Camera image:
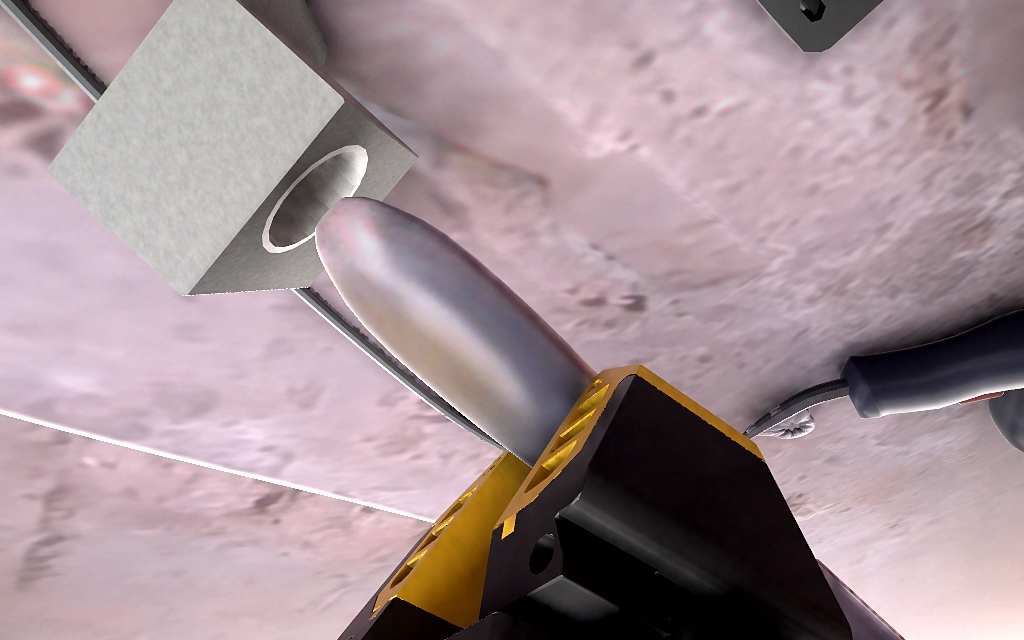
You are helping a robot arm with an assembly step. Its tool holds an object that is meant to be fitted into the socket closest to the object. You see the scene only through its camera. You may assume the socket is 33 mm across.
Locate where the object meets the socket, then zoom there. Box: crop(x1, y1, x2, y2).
crop(170, 30, 690, 550)
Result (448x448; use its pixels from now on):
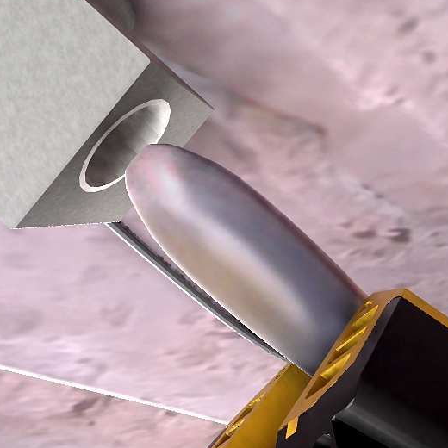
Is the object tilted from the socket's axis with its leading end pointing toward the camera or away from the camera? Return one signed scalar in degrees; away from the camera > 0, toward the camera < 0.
-7
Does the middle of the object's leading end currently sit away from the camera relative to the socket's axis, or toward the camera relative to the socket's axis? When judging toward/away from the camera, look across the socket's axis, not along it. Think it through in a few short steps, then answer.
Leading end at (139, 158), socket at (127, 147)
Gap along the axis ≈ 8.6 mm
Pushed straight in, it lands at (117, 139)
Its miss has a component of 12.6 px toward the camera
Scale that way ≈ 1.3 px/mm
Offset = 12.6 / 1.3 = 9.7 mm
So: toward
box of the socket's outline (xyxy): [85, 104, 165, 187]
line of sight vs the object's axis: 78 deg
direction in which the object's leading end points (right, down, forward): [-0.74, -0.67, -0.12]
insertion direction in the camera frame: [-0.74, -0.67, 0.01]
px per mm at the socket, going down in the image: 3.2
